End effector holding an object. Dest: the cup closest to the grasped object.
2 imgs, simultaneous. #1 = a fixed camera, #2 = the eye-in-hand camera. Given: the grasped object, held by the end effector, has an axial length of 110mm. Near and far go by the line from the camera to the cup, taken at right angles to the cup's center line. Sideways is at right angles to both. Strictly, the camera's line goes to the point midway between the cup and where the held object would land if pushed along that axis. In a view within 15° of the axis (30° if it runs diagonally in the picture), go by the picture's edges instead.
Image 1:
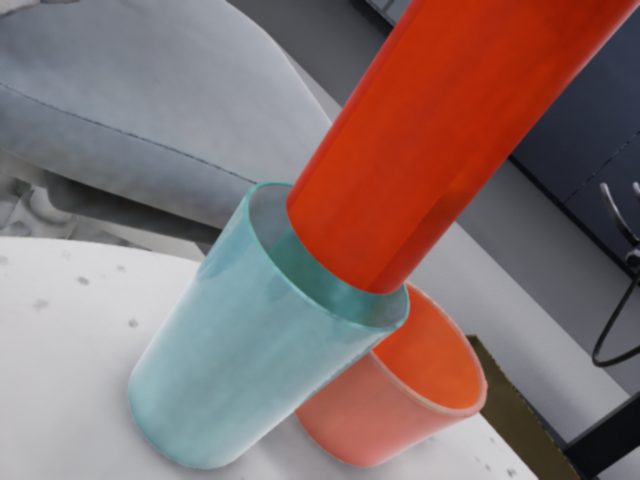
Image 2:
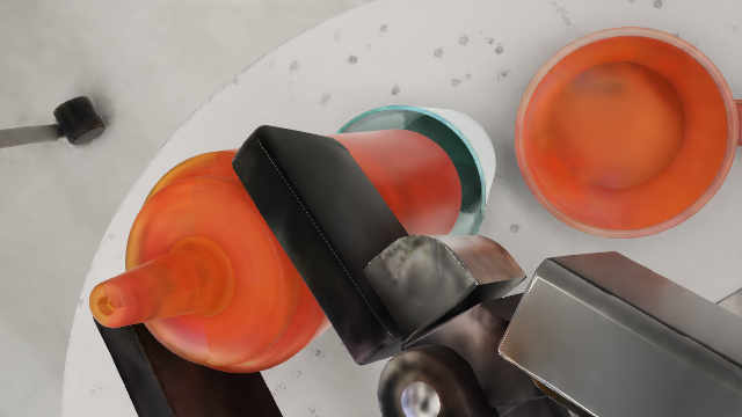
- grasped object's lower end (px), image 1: [342, 240]
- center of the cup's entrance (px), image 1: [331, 251]
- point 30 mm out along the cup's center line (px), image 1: [414, 156]
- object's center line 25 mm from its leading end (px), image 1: [412, 163]
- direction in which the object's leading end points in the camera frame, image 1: [-0.58, 0.67, 0.46]
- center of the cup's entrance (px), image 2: [396, 195]
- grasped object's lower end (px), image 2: [398, 193]
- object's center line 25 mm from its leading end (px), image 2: [371, 212]
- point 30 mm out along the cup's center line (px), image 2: [363, 216]
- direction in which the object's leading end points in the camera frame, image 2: [0.29, -0.19, 0.94]
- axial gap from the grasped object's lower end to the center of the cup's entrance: 3.2 mm
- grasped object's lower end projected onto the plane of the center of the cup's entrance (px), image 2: [401, 191]
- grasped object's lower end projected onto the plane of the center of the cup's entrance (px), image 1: [334, 249]
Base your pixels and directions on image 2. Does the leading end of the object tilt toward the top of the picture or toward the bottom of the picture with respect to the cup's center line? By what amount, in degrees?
up, 1 degree
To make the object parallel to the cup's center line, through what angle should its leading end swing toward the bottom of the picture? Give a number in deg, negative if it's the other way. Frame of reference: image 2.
1
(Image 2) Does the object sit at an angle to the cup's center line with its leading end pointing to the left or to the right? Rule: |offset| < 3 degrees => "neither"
neither
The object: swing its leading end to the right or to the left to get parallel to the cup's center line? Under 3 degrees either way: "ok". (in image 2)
ok
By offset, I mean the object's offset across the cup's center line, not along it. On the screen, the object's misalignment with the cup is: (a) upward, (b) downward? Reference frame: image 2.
(a) upward
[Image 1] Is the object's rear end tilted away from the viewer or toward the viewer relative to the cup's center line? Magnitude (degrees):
toward, 1 degree
